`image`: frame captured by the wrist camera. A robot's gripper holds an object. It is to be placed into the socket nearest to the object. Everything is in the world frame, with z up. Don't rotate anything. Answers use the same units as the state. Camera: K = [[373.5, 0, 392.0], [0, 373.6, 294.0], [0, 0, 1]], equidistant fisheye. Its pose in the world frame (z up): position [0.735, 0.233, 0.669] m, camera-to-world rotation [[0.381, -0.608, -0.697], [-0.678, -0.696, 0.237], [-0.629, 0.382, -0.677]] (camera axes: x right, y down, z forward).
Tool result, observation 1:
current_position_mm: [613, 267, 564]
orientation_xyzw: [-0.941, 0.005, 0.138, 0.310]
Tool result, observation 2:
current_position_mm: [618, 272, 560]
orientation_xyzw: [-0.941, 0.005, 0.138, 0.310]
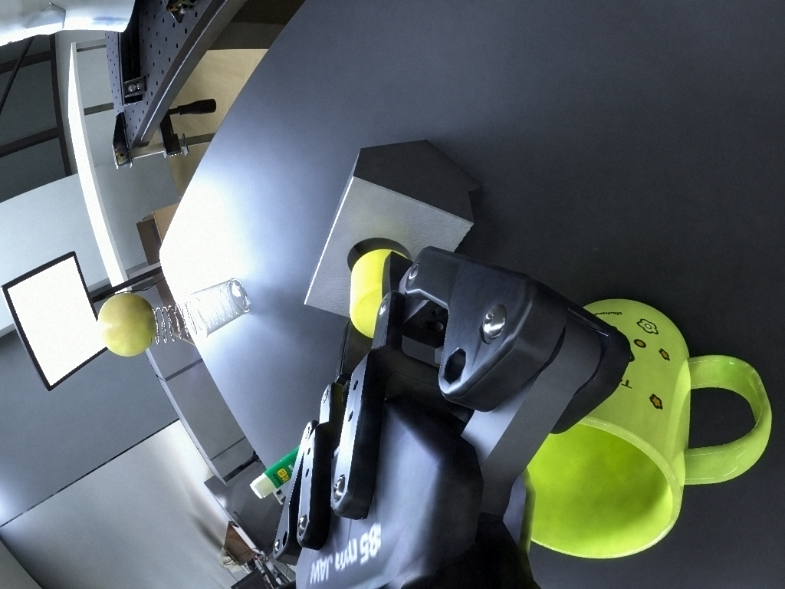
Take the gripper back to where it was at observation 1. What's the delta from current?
[-5, -5, 4]

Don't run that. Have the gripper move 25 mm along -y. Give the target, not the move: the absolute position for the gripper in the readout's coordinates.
[618, 247, 560]

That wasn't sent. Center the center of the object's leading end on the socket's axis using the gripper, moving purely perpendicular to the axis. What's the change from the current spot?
[1, 2, 2]
